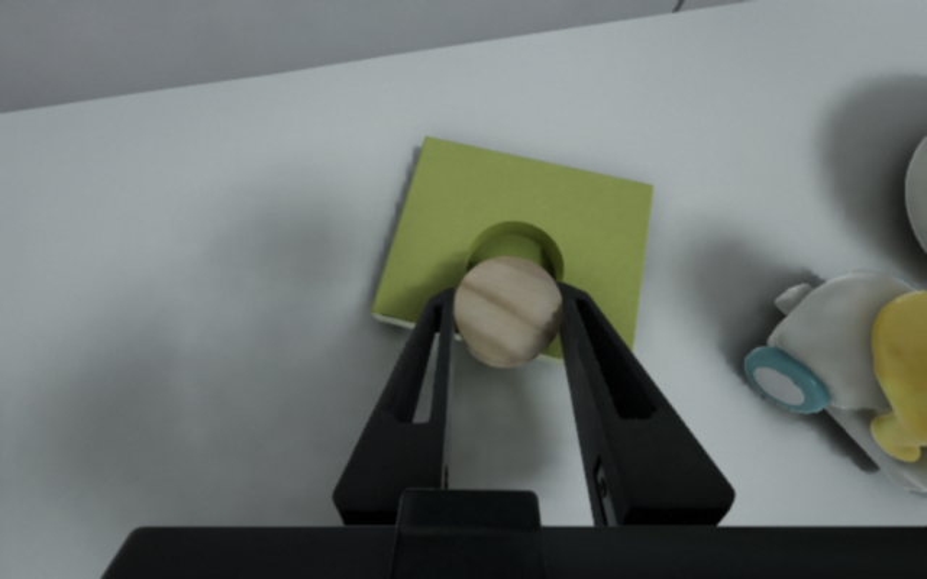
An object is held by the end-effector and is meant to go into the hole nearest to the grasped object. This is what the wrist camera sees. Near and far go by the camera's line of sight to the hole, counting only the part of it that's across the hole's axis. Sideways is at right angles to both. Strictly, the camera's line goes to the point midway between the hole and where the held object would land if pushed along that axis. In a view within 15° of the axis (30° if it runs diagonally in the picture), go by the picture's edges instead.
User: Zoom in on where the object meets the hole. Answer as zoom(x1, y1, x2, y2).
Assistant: zoom(320, 170, 670, 520)
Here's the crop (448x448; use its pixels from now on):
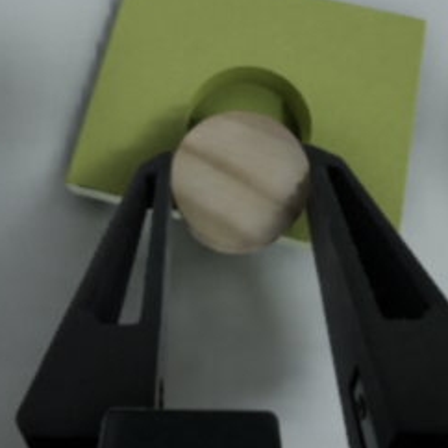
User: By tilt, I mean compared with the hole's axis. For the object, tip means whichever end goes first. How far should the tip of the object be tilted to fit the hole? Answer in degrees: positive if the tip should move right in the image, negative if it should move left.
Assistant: -3°
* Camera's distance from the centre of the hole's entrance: 14.6 cm
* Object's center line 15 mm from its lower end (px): (238, 182)
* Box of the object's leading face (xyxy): [176, 138, 294, 253]
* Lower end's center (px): (235, 194)
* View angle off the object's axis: 11 degrees
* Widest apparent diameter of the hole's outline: 126 px
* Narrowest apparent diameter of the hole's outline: 117 px
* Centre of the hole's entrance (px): (249, 123)
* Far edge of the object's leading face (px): (259, 143)
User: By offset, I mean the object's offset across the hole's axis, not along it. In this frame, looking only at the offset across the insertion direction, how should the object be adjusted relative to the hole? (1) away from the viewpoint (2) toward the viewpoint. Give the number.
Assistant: 1
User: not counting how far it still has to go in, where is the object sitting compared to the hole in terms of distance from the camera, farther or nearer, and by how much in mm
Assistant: nearer, 22.0 mm
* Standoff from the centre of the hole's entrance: 6.7 mm
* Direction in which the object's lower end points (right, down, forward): [0.05, 0.27, 0.96]
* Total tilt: 4 degrees
